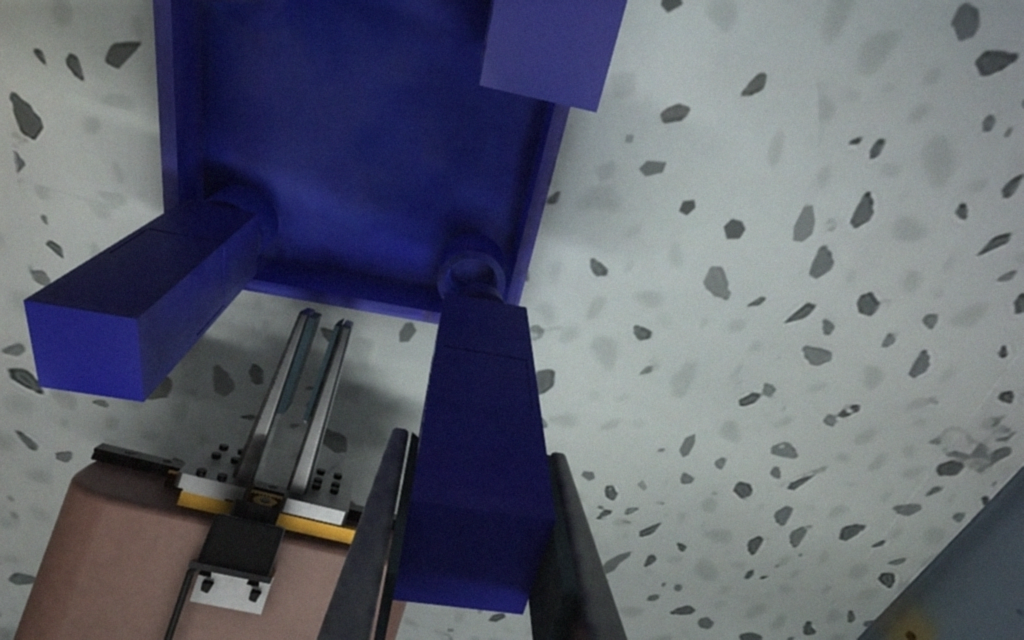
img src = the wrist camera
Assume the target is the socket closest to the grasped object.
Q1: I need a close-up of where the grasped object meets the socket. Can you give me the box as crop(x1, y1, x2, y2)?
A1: crop(320, 160, 610, 450)
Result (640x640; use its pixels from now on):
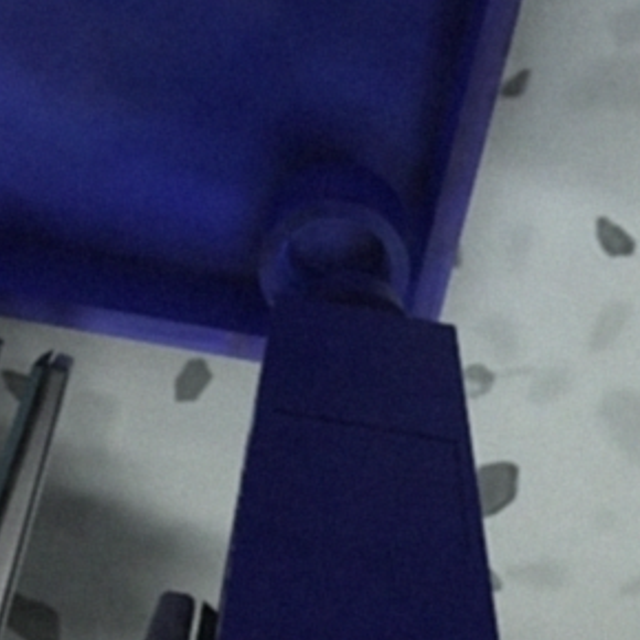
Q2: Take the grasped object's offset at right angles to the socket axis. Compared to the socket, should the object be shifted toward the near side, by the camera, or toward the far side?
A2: Toward the far side, 8.8 mm.
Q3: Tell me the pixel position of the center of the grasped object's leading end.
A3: [349, 321]
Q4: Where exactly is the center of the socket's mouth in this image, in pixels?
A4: [334, 271]
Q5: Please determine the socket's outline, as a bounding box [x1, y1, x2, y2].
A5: [275, 217, 392, 323]
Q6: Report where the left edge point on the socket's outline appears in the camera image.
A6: [275, 269]
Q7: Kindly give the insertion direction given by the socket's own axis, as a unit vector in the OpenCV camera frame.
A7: [-0.04, -0.47, 0.88]
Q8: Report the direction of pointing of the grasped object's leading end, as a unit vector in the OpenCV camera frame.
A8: [-0.04, -0.46, 0.89]
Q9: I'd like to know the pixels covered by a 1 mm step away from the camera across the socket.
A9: 4.2
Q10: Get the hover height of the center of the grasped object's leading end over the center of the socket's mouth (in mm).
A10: 41.1 mm
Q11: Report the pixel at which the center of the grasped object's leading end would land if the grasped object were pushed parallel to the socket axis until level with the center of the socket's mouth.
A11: [351, 234]
